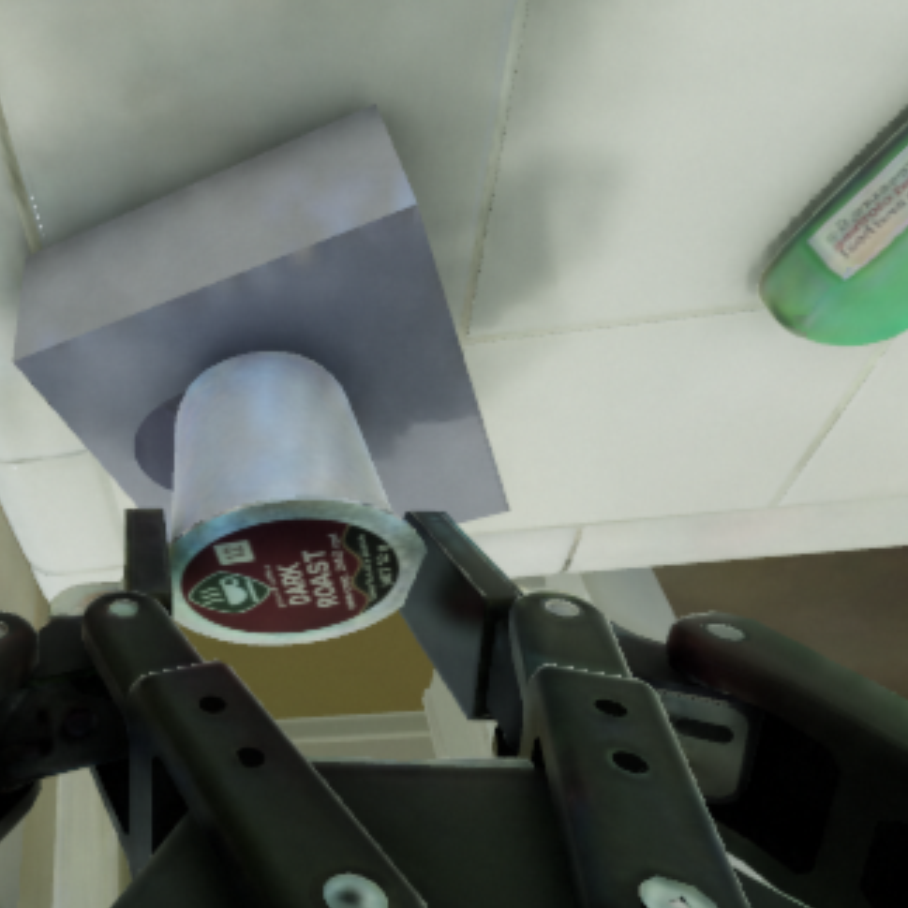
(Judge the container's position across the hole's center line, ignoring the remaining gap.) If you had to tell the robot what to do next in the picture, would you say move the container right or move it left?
I'd say move it left.

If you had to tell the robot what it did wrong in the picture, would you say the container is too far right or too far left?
I'd say it's too far right.

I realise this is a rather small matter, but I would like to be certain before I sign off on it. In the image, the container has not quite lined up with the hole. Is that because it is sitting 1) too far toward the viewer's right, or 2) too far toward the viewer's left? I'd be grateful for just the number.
1

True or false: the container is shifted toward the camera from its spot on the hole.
True

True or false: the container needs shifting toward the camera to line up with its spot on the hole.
False
